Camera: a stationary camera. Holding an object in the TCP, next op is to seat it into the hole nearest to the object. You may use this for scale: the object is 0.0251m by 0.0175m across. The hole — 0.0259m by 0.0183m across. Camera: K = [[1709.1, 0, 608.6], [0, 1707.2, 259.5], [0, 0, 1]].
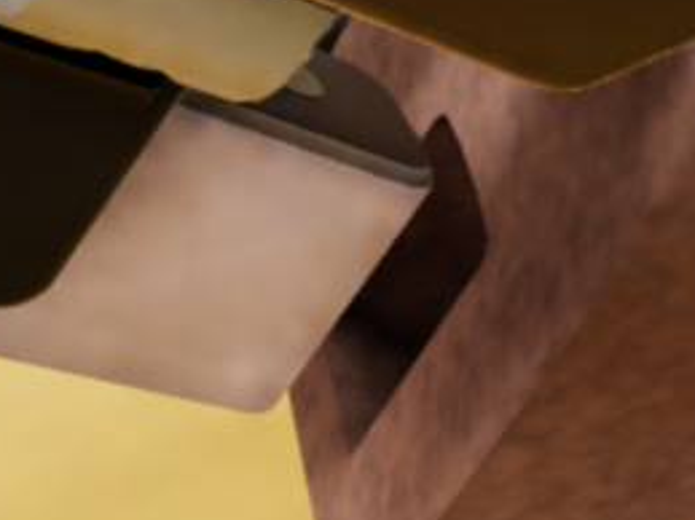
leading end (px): (340, 245)
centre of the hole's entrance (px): (397, 280)
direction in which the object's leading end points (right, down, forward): [0.70, 0.25, 0.67]
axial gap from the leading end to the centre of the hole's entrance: 0.007 m
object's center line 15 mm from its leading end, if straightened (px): (166, 202)
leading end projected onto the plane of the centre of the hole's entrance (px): (411, 263)
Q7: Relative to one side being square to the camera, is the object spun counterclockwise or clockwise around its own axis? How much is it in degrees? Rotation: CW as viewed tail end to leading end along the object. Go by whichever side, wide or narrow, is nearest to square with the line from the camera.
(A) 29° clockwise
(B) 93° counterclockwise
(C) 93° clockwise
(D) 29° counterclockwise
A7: A
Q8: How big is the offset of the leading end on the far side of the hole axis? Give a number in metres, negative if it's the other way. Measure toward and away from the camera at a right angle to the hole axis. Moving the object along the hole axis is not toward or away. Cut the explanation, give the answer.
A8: -0.002
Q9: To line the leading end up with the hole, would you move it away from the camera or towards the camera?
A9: away
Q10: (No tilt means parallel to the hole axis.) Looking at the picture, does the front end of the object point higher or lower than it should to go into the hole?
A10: lower
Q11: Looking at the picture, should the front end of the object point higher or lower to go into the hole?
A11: higher
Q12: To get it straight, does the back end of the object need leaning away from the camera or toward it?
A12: Away from the camera
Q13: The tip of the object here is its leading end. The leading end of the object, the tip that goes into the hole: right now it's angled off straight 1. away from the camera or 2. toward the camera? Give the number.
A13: 1
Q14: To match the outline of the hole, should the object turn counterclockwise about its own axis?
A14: no
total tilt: 10°
